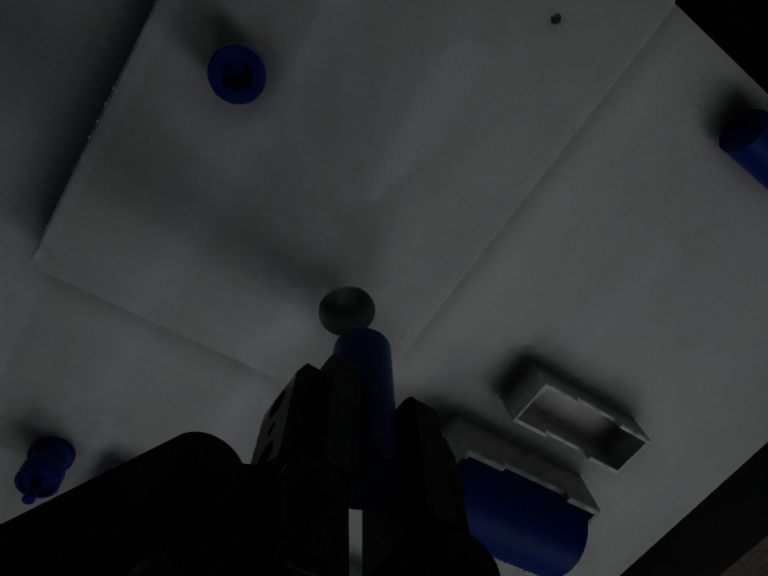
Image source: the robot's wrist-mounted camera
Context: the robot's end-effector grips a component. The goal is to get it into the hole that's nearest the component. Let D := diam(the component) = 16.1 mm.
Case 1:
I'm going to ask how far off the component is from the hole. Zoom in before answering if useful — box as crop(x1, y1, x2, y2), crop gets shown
crop(260, 180, 580, 500)
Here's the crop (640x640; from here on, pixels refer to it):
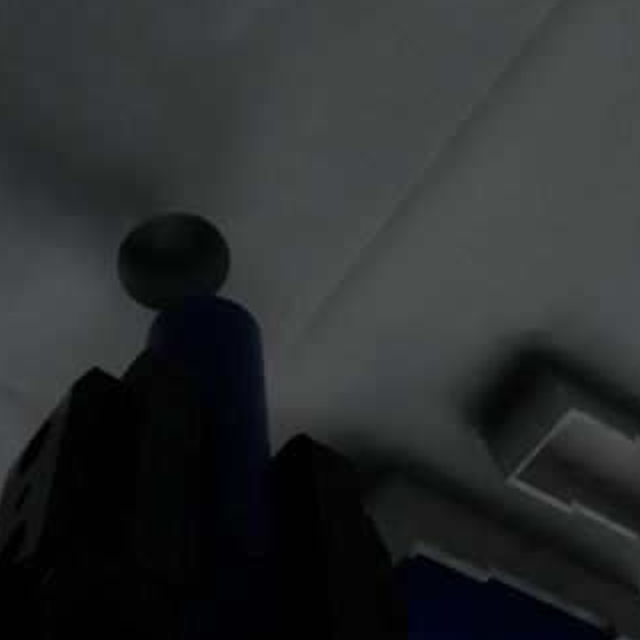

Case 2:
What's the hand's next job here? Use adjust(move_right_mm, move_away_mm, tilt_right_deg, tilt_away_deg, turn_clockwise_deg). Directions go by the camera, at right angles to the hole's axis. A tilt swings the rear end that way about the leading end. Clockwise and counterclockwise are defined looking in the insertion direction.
adjust(-2.5, -4.1, 6, 1, 0)

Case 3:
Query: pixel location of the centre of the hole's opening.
(173, 263)

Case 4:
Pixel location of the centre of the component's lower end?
(204, 343)

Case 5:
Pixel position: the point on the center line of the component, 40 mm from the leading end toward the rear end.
(203, 543)

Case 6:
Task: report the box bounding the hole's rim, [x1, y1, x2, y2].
[117, 213, 229, 311]

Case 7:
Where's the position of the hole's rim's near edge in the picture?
(165, 213)

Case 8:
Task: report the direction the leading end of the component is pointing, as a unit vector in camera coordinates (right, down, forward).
[-0.03, -0.45, 0.89]

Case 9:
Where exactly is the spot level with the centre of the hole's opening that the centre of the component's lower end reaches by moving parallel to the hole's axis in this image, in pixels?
(193, 284)
